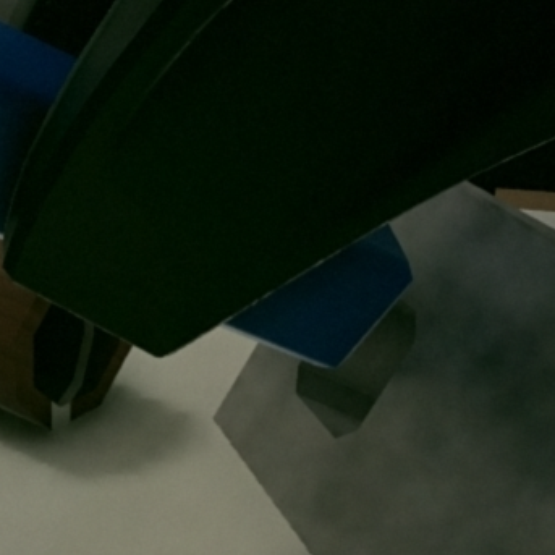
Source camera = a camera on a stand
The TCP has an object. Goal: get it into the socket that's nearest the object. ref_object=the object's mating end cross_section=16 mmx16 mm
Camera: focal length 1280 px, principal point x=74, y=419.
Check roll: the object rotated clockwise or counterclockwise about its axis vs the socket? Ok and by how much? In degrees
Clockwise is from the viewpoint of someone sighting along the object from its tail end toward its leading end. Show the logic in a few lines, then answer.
Across its leading end, its midline runs from x=327, y=336 to x=403, y=245
Matched to the socket, that would run from x=332, y=344 to x=397, y=237
So it's rolled about 16° clockwise
Answer: 16° clockwise

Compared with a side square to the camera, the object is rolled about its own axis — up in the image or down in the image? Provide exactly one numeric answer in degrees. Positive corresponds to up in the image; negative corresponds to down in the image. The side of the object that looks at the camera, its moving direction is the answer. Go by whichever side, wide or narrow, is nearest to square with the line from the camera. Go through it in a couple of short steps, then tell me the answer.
Across its leading end, its midline runs from x=327, y=336 to x=403, y=245
Square to the camera, that would run from x=337, y=348 to x=391, y=234
So it's rolled about 25° down in the image
Answer: -25

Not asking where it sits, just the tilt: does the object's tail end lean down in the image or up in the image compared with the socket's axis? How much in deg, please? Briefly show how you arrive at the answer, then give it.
Leading end at x=364, y=291
30 mm back along its center line: x=141, y=193
If it were straight, that would be at x=143, y=187
The difference has a component of 6.8 px down in the image
At about 9.86 px/mm, that's 6.8 / 9.86 = 0.7 mm
Its tail end leans asin(0.7 / 30) = 1° that way, so its leading end points up in the image
Answer: 1° down

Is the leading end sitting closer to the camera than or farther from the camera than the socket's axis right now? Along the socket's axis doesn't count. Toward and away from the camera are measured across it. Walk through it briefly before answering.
Leading end at x=364, y=291, socket at x=352, y=354
Gap along the axis ≈ 5.1 mm
Pushed straight in, it lands at x=398, y=307
Its miss has a component of 20.2 px closer to the camera
Scale that way ≈ 5.04 px/mm
Offset = 20.2 / 5.04 = 4.0 mm
Answer: Closer

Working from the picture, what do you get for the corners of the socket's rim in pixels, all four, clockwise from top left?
x=360, y=264, x=428, y=321, x=344, y=449, x=287, y=383

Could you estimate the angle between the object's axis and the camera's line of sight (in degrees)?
56

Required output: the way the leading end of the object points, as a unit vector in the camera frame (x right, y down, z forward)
[0.86, 0.30, 0.41]

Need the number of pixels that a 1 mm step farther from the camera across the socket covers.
4.9

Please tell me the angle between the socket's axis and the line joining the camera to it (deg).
55
